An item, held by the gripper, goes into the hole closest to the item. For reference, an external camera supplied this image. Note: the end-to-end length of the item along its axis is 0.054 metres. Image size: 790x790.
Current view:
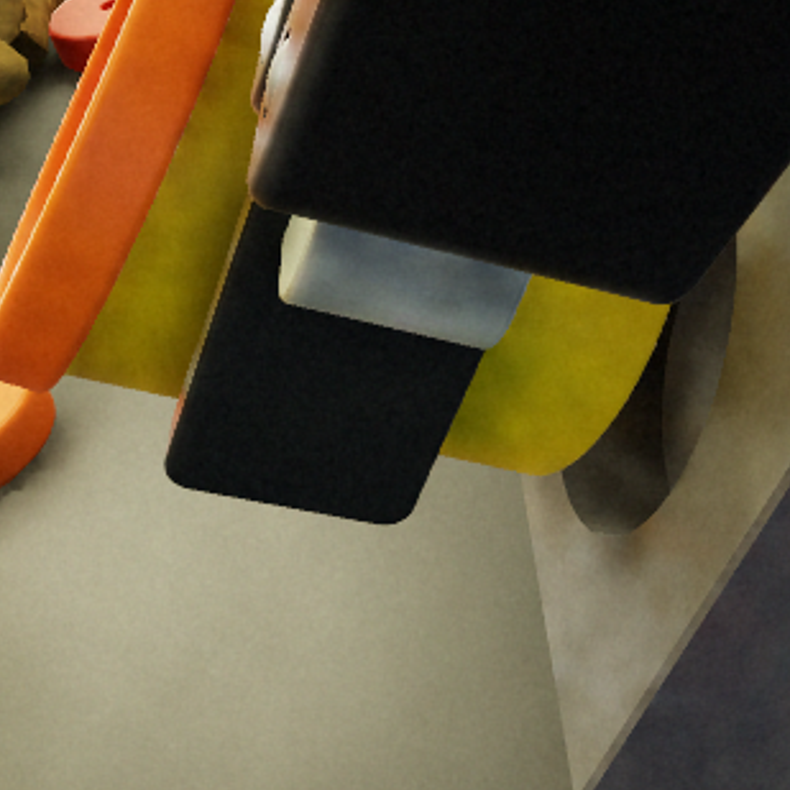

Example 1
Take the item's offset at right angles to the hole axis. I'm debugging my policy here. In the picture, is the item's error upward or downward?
Upward
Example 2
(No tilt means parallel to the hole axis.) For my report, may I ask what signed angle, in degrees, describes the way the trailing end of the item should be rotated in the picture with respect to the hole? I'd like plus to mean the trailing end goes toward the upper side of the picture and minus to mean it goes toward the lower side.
-9°
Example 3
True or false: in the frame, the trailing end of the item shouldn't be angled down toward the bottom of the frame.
False
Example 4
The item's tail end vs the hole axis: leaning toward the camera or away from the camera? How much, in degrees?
Toward, 1°
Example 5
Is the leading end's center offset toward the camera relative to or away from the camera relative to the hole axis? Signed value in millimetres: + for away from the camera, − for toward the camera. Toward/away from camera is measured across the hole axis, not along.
1.3
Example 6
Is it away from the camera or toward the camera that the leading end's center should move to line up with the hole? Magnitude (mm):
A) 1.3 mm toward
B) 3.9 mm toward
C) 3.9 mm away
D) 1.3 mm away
A
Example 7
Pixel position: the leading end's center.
(594,302)
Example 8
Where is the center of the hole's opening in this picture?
(637,330)
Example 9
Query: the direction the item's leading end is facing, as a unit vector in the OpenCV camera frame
[0.85, 0.37, 0.38]
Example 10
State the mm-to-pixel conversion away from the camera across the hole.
3.8
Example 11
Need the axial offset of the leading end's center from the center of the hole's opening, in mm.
4.9 mm
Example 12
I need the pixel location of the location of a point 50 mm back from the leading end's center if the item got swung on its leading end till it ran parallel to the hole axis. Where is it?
(99,203)
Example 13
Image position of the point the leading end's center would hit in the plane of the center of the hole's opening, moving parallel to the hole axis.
(636,311)
